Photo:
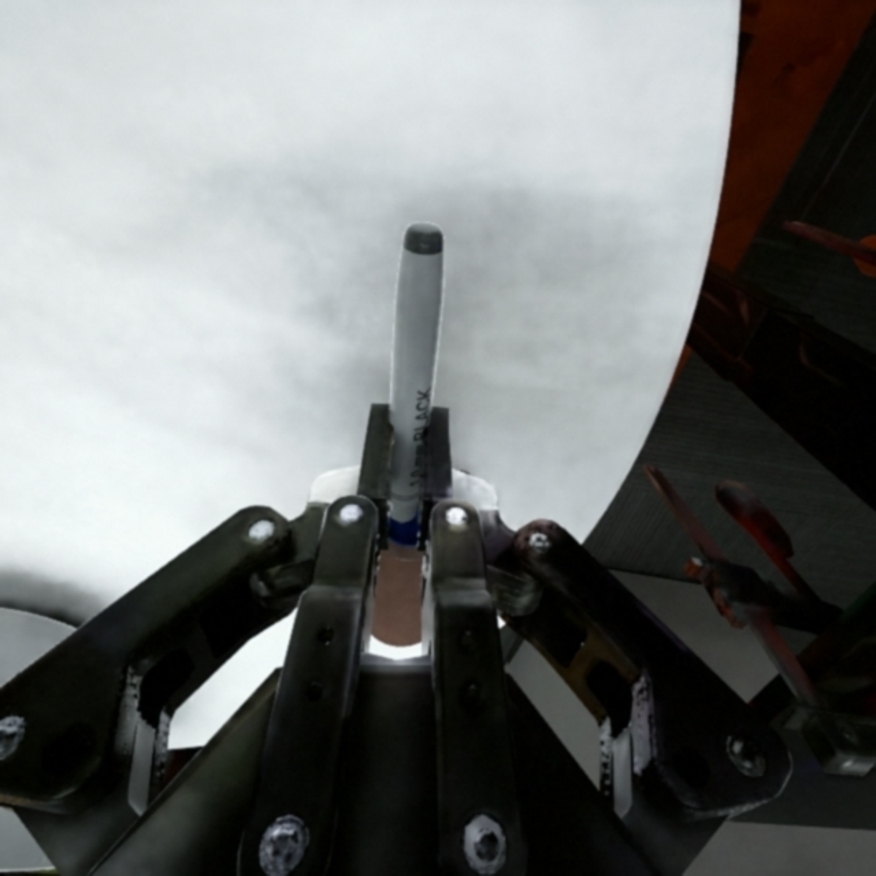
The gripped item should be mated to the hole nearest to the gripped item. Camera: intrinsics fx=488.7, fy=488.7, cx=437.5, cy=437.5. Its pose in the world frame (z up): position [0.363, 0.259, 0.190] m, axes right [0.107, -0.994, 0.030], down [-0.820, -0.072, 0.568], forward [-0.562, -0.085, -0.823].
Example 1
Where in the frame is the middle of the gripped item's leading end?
(401, 521)
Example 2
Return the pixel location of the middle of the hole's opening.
(409, 525)
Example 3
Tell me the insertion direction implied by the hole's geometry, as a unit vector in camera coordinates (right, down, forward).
[-0.11, 0.82, 0.56]
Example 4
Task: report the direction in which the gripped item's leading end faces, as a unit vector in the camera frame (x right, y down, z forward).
[-0.10, 0.70, 0.70]
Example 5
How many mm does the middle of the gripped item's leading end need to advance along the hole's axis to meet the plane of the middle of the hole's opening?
1.9 mm
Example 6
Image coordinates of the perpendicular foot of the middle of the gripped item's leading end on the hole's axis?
(410, 521)
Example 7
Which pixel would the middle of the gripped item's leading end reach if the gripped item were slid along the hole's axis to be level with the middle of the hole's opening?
(401, 525)
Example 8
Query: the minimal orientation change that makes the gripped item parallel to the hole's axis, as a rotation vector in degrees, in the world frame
[0, 11, -1]
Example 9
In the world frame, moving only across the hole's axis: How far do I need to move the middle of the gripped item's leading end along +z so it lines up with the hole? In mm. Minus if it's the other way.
-0.2
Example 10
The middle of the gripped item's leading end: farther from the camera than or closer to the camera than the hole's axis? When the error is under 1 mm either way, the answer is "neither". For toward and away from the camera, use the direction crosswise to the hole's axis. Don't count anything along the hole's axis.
neither
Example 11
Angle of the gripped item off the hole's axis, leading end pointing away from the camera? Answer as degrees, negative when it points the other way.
10.6
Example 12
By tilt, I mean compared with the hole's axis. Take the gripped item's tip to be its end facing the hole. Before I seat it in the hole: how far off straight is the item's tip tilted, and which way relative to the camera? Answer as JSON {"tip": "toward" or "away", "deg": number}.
{"tip": "away", "deg": 10.6}
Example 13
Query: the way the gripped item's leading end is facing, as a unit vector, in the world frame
[-0.98, -0.01, -0.18]
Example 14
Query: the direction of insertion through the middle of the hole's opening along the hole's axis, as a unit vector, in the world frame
[-1.00, 0.00, 0.00]
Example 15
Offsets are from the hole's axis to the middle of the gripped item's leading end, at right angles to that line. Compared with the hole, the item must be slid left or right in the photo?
Right
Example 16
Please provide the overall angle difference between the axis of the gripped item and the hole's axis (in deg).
10.6 deg
